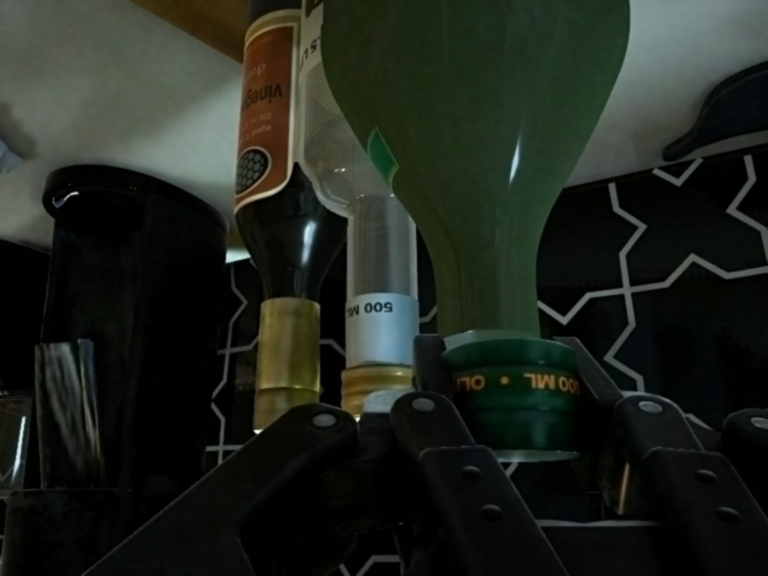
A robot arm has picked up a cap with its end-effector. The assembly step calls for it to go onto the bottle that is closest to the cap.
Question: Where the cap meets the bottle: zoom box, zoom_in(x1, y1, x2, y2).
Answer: zoom_in(410, 280, 640, 510)
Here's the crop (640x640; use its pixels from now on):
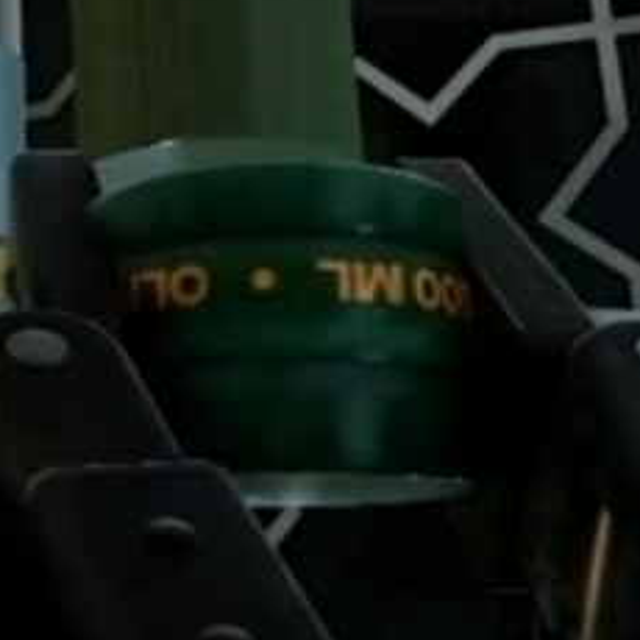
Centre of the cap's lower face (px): [269, 204]
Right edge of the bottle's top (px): [365, 168]
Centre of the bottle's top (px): [219, 175]
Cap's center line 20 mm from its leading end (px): [281, 451]
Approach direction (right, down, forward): [-0.01, -0.95, 0.32]
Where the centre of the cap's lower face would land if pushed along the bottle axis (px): [265, 144]
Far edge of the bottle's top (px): [223, 206]
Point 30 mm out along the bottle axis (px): [240, 522]
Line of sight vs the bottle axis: 76°

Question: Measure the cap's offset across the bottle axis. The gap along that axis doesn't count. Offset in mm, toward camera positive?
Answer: 10 mm

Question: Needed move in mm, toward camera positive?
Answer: -10 mm
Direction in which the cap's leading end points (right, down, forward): [0.01, -0.95, 0.33]
